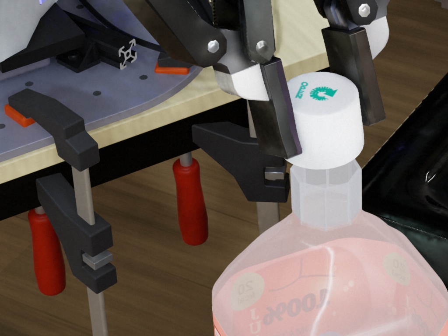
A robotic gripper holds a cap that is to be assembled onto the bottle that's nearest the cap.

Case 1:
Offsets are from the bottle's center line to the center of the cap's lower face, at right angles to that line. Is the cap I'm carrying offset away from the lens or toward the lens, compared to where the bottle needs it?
It's offset toward the lens.
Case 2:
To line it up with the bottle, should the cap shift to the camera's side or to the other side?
the other side
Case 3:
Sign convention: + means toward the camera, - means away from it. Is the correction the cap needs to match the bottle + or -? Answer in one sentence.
The correction is -.
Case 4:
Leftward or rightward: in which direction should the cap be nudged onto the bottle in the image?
Rightward
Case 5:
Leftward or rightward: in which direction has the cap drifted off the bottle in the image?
Leftward
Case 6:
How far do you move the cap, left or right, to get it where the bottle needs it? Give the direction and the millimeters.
2 mm right
